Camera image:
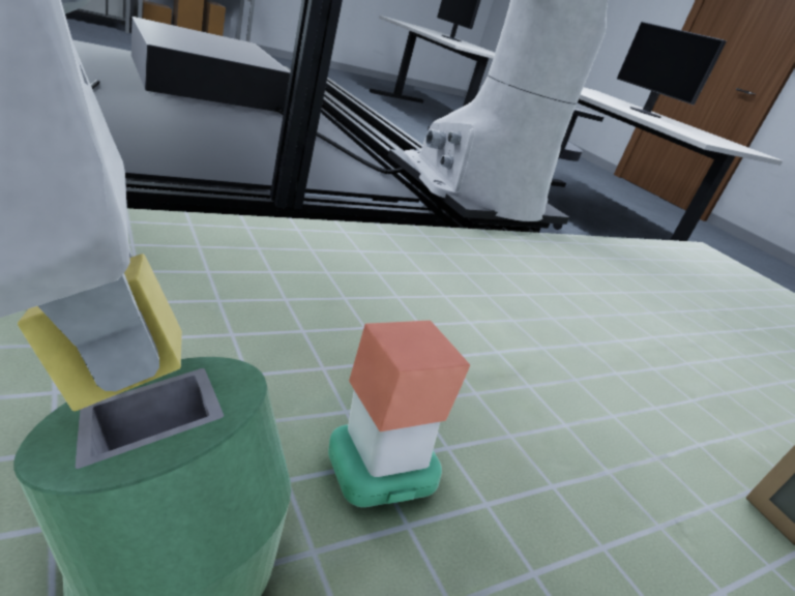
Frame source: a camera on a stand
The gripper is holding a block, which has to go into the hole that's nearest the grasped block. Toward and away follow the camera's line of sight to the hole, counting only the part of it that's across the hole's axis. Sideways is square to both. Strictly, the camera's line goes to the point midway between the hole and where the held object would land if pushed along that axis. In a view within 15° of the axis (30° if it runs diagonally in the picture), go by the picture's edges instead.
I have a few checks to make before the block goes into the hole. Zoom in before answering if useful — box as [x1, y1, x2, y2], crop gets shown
[0, 300, 240, 540]
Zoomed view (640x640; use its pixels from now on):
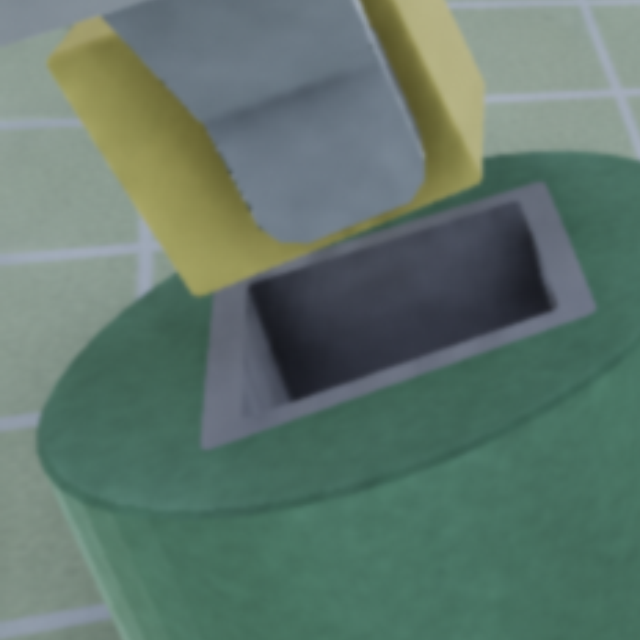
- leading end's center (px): [355, 182]
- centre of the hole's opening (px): [396, 296]
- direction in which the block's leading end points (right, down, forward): [0.27, 0.88, 0.40]
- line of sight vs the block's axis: 70°
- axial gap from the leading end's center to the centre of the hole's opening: 12.8 mm
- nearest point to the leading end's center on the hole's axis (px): [366, 209]
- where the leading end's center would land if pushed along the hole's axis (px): [383, 266]

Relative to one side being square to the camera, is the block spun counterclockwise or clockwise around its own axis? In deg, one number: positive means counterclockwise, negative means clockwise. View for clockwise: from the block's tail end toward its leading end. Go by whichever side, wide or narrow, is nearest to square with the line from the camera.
-15

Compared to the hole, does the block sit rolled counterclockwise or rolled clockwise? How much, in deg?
clockwise, 7°

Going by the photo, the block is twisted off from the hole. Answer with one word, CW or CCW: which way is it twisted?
CW

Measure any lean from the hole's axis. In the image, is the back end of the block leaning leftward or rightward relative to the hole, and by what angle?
Leftward, 9°

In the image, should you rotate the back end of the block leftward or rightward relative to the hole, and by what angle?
Rightward, 9°

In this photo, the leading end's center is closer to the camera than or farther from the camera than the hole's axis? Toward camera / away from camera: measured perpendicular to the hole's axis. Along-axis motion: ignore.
farther

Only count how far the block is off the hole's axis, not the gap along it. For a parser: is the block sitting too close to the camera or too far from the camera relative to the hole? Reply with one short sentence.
It is too far from the camera.
